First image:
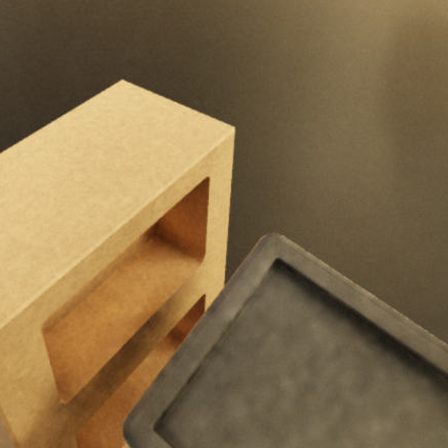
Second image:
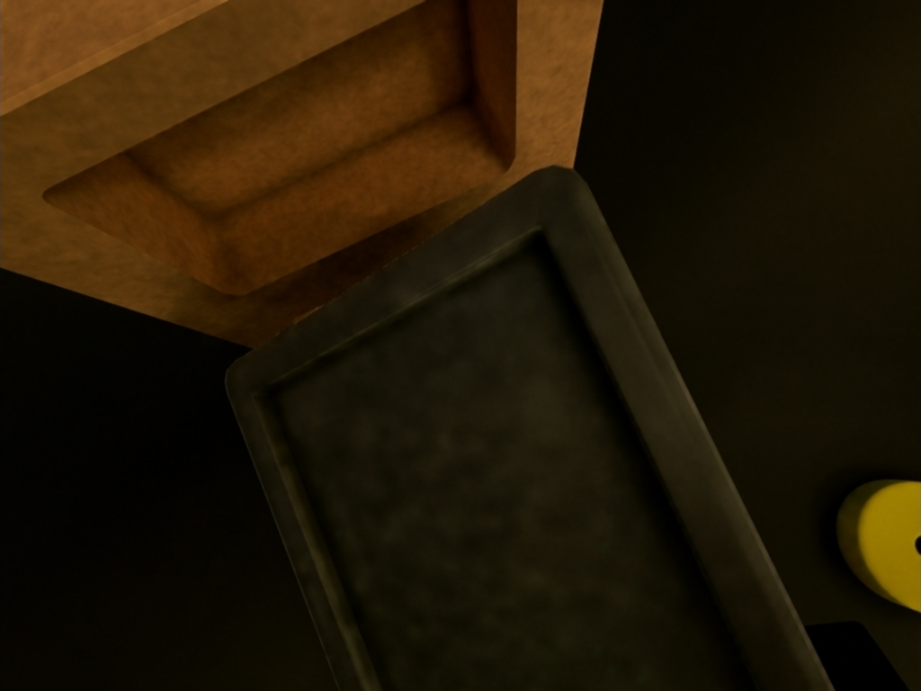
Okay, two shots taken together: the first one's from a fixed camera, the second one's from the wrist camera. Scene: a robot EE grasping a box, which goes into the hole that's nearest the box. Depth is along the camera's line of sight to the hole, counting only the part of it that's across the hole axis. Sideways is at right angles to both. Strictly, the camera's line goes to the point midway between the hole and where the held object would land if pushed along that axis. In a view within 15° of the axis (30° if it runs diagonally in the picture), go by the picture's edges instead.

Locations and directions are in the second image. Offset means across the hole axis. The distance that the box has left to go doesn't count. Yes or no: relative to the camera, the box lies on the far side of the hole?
Yes
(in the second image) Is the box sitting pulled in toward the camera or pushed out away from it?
Pushed out away from the camera, 8.3 mm.
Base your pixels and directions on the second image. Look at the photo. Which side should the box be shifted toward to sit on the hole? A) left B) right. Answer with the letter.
A
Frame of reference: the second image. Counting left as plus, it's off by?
-4.4 mm
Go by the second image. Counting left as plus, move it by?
4.4 mm
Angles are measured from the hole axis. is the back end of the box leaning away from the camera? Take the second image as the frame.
yes
